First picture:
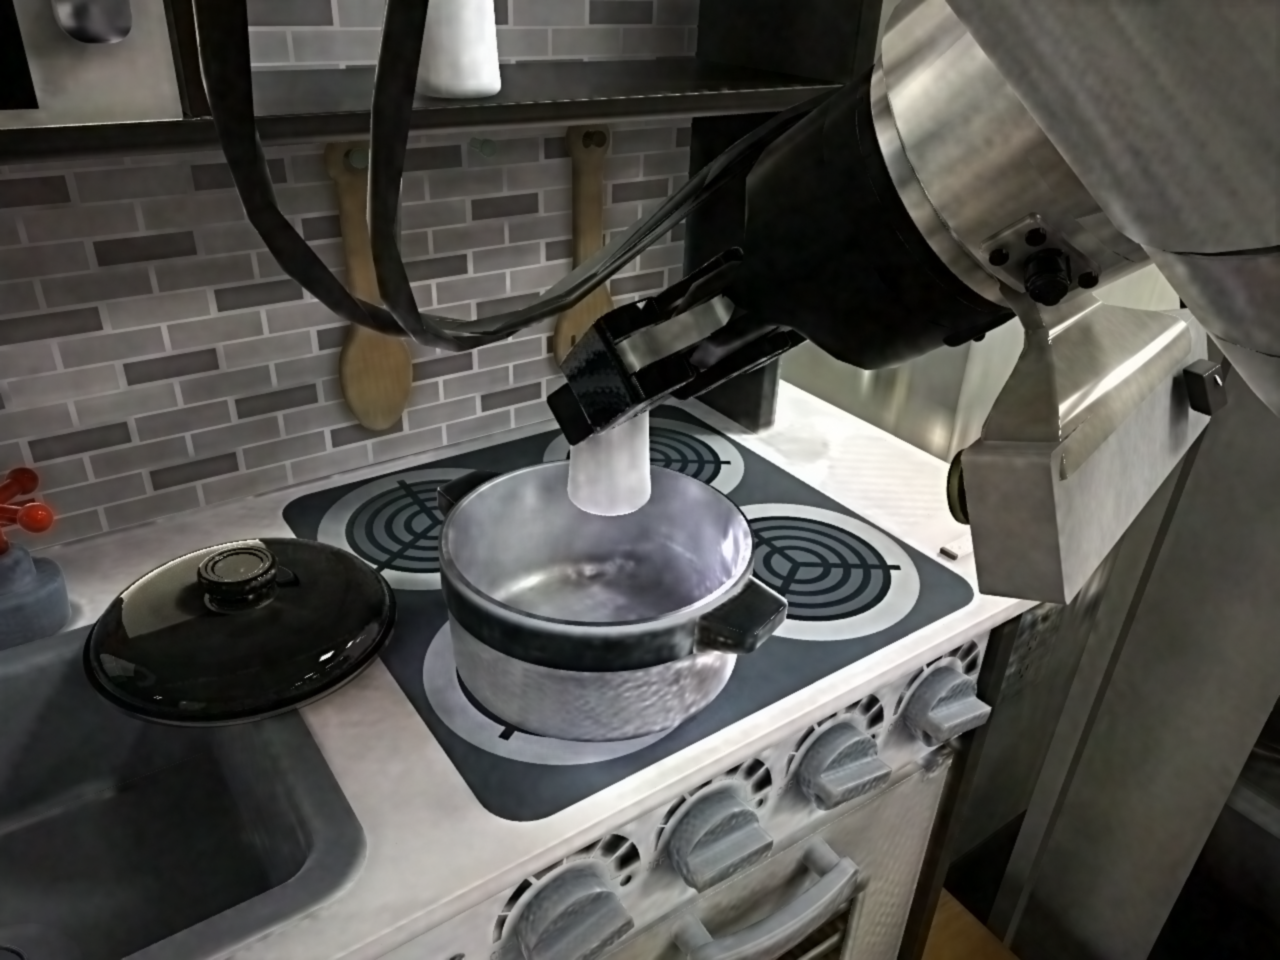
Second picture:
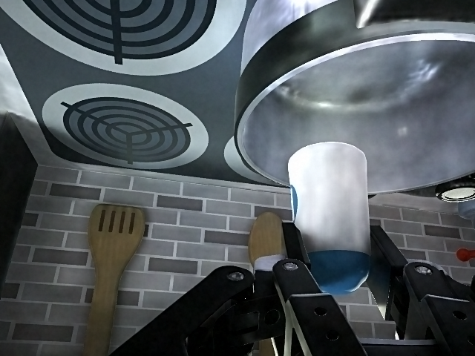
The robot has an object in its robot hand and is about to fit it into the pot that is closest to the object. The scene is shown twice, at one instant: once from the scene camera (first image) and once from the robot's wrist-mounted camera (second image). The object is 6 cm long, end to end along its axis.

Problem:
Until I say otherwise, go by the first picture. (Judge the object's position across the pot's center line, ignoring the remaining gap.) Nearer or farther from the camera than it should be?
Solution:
farther
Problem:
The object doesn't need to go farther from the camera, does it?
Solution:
No, it doesn't.
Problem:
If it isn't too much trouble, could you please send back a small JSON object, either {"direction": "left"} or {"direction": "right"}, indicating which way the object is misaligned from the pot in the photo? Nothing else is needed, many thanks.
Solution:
{"direction": "right"}
